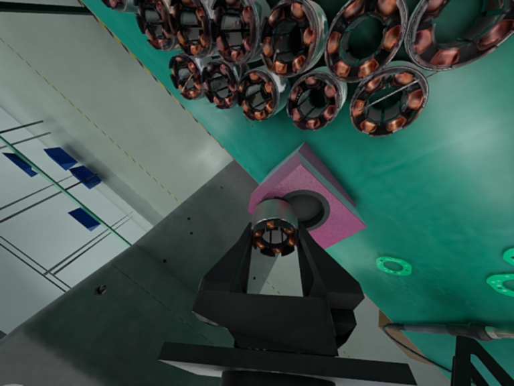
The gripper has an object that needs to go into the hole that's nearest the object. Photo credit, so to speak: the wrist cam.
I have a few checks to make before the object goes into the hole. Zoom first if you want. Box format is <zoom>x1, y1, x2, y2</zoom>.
<zoom>190, 140, 350, 300</zoom>
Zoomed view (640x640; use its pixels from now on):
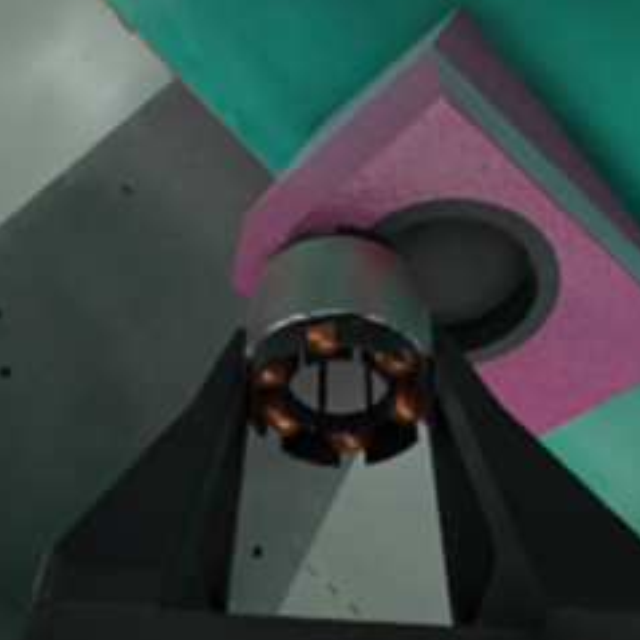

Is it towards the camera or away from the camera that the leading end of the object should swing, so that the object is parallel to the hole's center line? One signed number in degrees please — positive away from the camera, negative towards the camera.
1.2

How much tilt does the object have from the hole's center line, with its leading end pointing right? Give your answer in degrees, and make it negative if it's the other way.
-0.7

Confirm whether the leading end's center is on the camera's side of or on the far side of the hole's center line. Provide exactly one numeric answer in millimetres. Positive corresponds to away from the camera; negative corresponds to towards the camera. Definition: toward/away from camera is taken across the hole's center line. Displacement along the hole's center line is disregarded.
-8.7

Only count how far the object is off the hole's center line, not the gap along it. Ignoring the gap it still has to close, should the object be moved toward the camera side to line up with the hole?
No
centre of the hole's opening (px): (445,290)
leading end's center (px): (338,287)
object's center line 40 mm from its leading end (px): (337,406)
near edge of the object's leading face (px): (330,224)
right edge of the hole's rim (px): (538,285)
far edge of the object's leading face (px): (345,342)
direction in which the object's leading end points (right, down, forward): [0.09, -0.56, 0.83]
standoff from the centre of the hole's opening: 6.7 mm
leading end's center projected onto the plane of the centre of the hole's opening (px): (338,271)
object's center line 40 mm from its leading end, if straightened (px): (335,403)
